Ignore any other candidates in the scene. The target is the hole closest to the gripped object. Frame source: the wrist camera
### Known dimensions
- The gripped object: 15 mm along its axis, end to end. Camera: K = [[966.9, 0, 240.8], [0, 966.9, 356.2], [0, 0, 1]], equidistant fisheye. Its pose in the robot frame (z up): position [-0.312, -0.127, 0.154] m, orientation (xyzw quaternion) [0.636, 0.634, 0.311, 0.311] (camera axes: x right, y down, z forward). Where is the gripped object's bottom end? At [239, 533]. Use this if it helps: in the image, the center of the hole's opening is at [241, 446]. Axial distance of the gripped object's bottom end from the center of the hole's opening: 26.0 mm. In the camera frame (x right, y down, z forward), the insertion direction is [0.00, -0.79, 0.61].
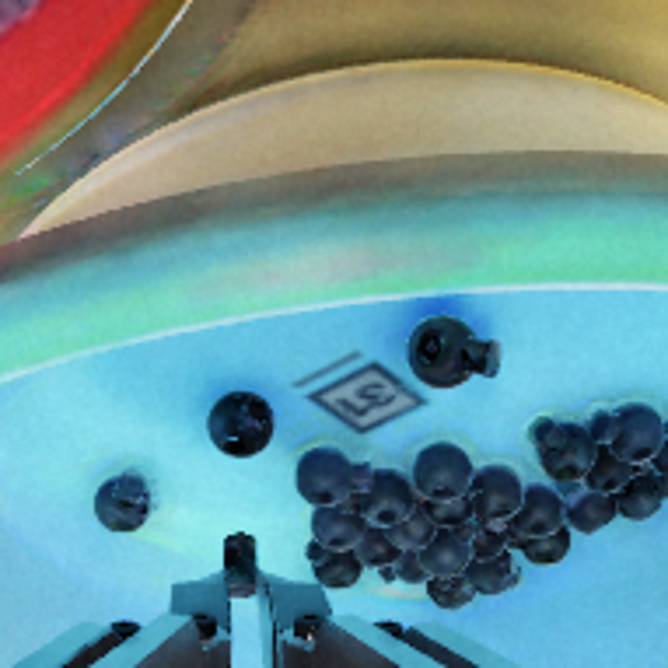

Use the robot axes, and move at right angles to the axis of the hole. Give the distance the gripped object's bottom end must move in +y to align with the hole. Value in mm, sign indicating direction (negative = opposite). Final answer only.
0.3
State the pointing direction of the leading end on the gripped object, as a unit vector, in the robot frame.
[-0.01, -0.01, -1.00]
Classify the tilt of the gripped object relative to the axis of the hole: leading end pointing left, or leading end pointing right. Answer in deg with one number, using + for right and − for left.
-1
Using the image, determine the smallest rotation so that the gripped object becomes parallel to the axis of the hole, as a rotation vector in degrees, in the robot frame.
[1, -1, 0]
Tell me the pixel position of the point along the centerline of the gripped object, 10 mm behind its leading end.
[240, 570]
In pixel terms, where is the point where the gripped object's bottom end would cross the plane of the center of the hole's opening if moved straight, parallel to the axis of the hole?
[239, 443]
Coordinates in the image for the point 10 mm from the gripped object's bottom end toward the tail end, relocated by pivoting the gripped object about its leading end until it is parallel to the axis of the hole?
[239, 570]
